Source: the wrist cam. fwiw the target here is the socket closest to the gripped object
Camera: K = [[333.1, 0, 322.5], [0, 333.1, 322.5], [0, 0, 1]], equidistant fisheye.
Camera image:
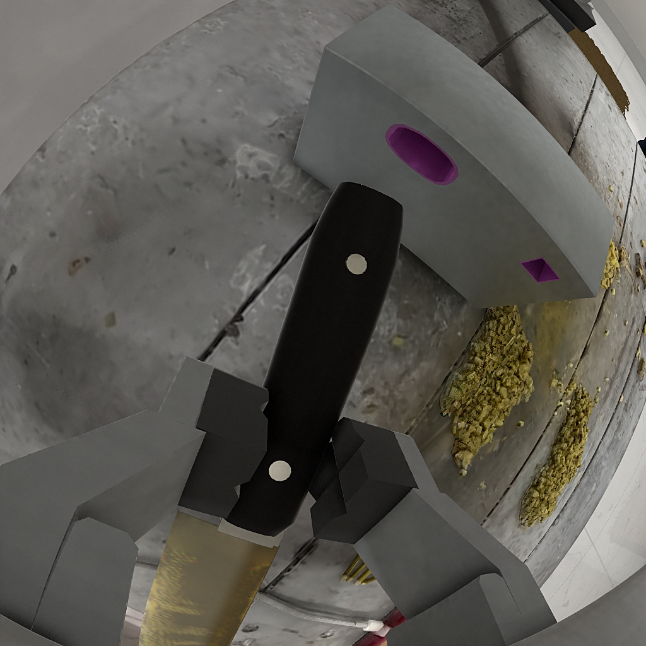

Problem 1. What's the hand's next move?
Swing the gripped object's rear end 12.9° left and 3.8° away from the camera, pivoting on its leading end. Move the gripped object 0.3 cm right and 0.3 cm away from the camera. Then guide it straight in.
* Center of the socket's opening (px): (421, 155)
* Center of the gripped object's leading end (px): (374, 196)
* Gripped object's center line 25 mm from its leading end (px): (336, 295)
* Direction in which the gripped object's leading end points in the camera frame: [0.35, -0.92, 0.17]
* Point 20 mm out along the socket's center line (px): (383, 207)
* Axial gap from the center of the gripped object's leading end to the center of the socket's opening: 2.1 cm
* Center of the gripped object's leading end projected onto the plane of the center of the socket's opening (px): (415, 142)
